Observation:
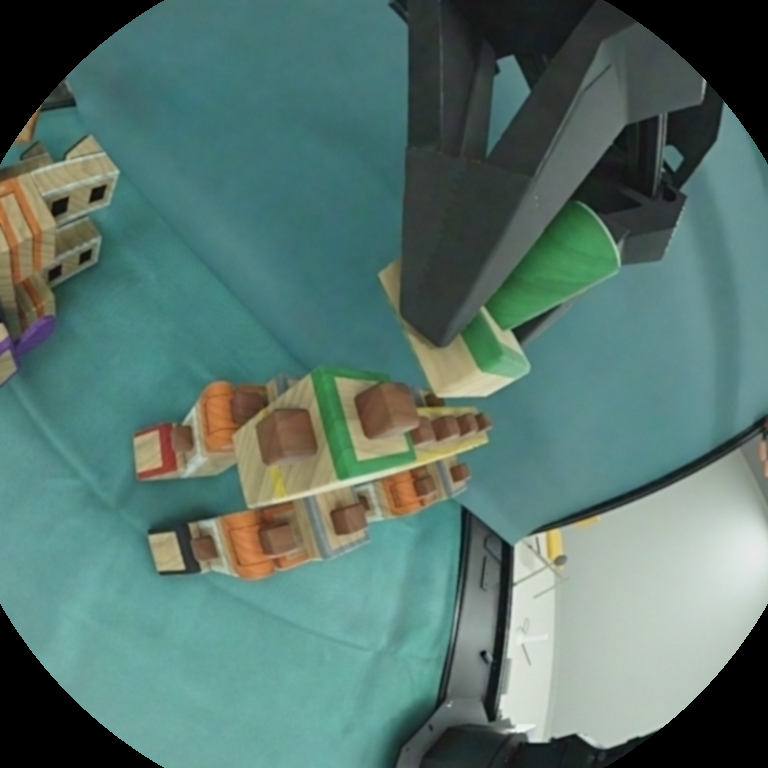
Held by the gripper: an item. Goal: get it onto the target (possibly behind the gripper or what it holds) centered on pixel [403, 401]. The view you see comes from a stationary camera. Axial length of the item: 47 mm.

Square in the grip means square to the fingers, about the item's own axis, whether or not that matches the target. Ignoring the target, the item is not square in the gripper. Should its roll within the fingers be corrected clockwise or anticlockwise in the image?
Clockwise
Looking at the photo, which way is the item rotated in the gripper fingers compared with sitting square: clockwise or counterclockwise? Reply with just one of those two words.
counterclockwise
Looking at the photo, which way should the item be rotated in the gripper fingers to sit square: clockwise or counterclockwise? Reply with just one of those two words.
clockwise
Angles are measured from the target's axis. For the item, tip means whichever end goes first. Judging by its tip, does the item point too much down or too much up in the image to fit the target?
down
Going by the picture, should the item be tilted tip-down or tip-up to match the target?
tip-up
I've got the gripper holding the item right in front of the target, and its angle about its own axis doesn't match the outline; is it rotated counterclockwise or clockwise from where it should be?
It's rotated 2° counterclockwise from where it should be.
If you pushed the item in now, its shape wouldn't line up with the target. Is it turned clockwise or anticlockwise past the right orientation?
It's turned anticlockwise past it.
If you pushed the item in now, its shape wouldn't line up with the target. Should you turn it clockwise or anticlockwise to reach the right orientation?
Turn it clockwise.
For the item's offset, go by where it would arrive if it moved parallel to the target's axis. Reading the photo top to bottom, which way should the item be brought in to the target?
Toward the bottom
